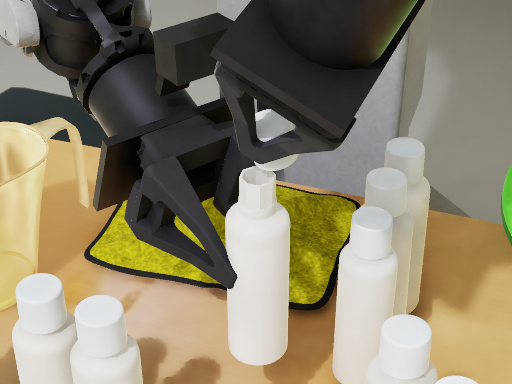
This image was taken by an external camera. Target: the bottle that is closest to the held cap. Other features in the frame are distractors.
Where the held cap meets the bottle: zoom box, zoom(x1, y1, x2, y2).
zoom(220, 90, 360, 230)
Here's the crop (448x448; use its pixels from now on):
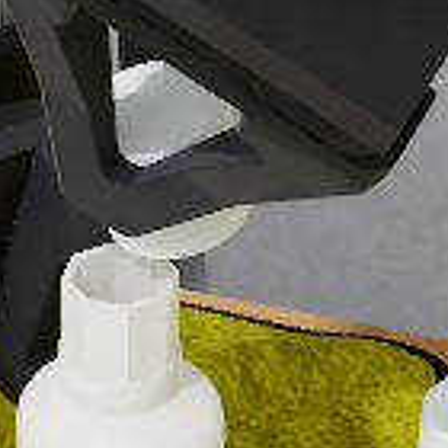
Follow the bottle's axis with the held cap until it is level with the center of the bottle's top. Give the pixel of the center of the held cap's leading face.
[180, 253]
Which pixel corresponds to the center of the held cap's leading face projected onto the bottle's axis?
[120, 229]
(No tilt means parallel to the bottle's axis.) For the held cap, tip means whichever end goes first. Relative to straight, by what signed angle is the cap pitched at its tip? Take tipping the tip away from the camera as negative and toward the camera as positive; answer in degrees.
-8.9°
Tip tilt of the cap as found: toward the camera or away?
As found, the tip is tilted 8.9° away from the camera.
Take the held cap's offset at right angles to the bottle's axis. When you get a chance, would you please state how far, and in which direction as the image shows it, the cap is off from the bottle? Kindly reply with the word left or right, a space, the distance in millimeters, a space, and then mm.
right 10.1 mm
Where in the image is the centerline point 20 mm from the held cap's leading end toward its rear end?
[154, 120]
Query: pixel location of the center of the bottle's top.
[120, 275]
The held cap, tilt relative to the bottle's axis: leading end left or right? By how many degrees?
Right, 13.3°
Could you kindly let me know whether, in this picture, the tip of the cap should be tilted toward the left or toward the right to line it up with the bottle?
The tip should be tilted toward the left.
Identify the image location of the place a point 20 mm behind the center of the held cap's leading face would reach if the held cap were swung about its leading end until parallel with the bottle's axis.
[182, 106]
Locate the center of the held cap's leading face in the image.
[180, 208]
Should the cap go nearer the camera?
Yes
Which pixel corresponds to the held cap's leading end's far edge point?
[178, 159]
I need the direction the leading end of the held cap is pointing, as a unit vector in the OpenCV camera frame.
[0.23, 0.70, 0.68]
